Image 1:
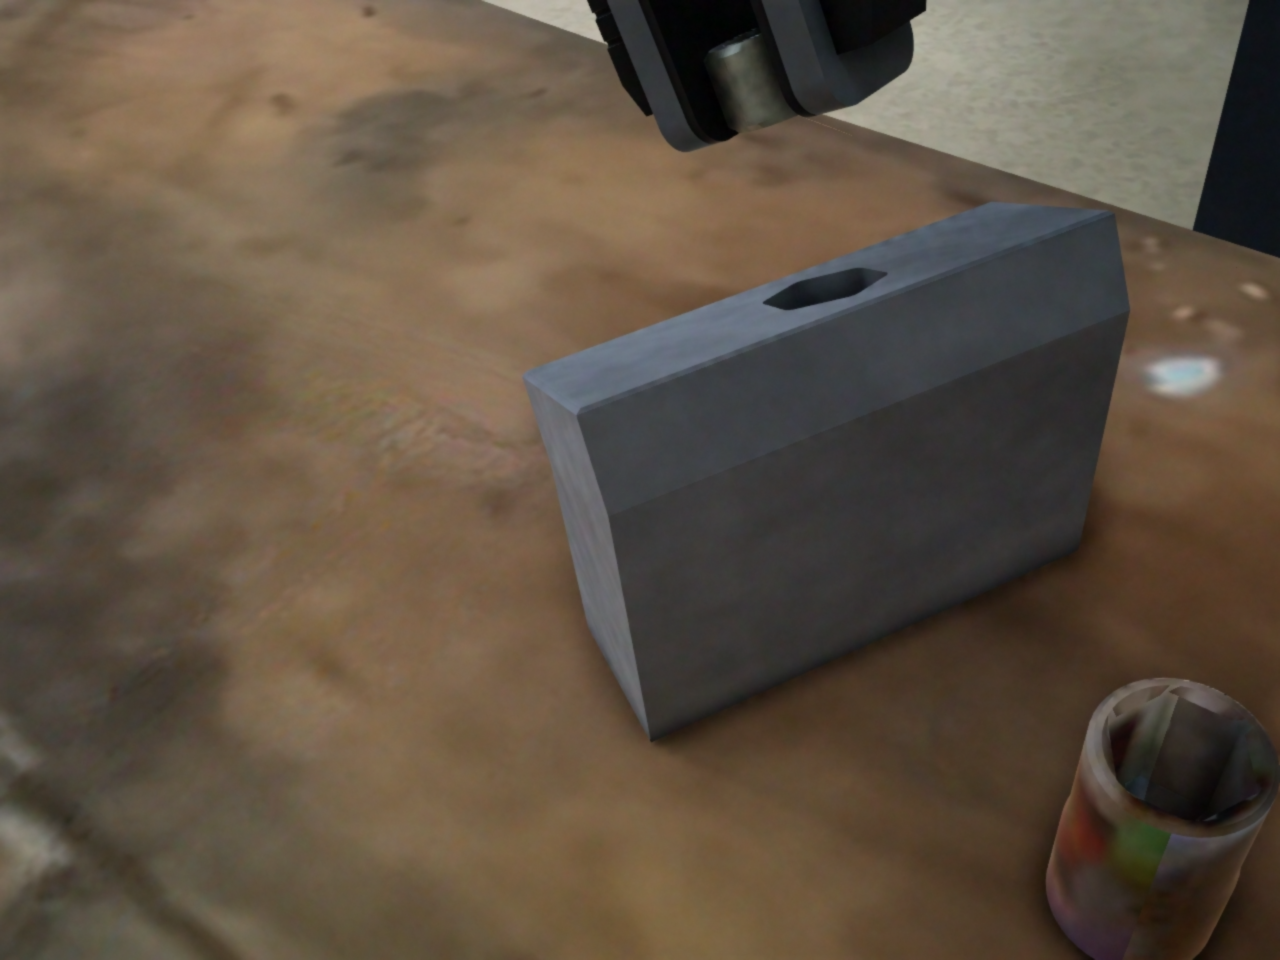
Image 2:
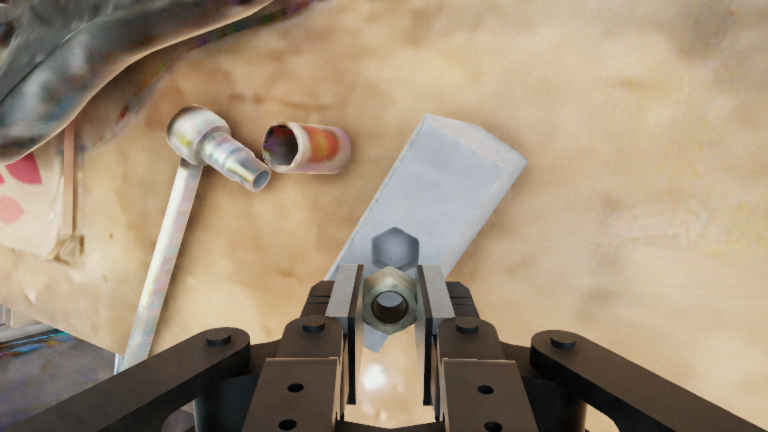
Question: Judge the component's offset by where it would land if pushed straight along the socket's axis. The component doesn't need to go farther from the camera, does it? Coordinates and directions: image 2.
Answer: No, it doesn't.
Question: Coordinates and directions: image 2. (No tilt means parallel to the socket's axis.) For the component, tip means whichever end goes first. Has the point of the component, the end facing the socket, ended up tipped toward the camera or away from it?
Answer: Away from it
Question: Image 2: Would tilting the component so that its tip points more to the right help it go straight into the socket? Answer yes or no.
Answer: yes
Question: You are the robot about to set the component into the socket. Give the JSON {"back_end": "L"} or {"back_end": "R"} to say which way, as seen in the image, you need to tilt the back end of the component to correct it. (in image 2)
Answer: {"back_end": "L"}
